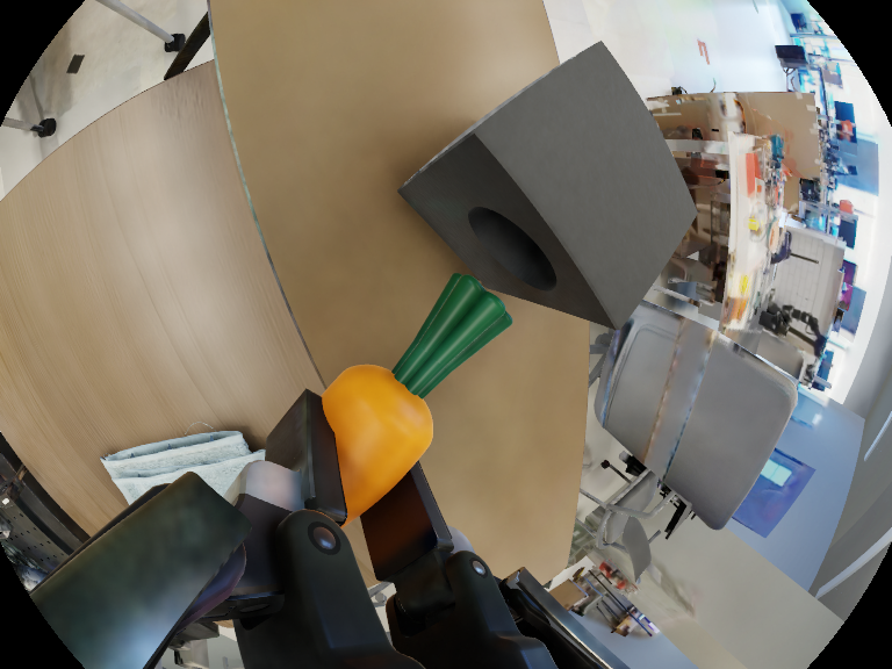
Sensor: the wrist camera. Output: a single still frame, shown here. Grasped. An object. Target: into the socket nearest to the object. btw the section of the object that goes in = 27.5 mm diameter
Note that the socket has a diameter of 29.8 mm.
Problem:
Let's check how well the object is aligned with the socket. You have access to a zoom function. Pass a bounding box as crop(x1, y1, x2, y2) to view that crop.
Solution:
crop(260, 110, 630, 480)
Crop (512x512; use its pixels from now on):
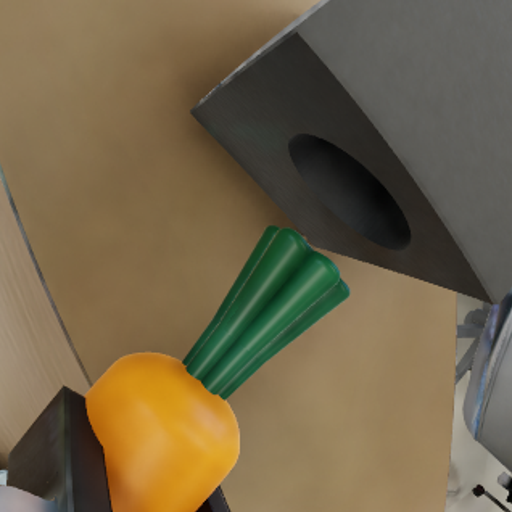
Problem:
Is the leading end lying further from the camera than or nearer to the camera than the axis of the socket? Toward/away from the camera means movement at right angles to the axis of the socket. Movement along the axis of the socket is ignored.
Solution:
further
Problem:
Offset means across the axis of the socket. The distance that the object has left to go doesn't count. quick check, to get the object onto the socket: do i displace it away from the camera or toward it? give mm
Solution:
toward the camera, 3.5 mm
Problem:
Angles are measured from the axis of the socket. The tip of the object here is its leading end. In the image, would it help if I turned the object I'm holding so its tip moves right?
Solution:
Yes
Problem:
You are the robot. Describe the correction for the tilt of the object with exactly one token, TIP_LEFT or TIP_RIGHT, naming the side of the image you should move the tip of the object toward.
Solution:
TIP_RIGHT
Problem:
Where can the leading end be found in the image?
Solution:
(313, 254)
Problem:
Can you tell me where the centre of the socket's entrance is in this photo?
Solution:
(347, 194)
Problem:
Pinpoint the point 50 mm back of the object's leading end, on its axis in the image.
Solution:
(141, 451)
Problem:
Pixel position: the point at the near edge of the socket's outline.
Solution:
(368, 170)
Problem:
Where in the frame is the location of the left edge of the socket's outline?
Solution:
(288, 141)
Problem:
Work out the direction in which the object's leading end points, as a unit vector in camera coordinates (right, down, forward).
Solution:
[0.66, -0.75, 0.04]
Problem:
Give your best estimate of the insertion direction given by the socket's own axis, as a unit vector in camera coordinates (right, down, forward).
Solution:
[0.68, -0.73, 0.04]
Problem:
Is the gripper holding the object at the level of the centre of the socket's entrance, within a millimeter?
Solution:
no
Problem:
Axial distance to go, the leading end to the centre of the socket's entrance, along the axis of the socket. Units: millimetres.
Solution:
12.1 mm
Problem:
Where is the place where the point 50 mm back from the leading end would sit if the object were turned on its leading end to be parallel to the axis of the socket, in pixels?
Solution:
(135, 445)
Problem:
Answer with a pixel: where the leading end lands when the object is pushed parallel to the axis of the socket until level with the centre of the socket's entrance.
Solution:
(355, 209)
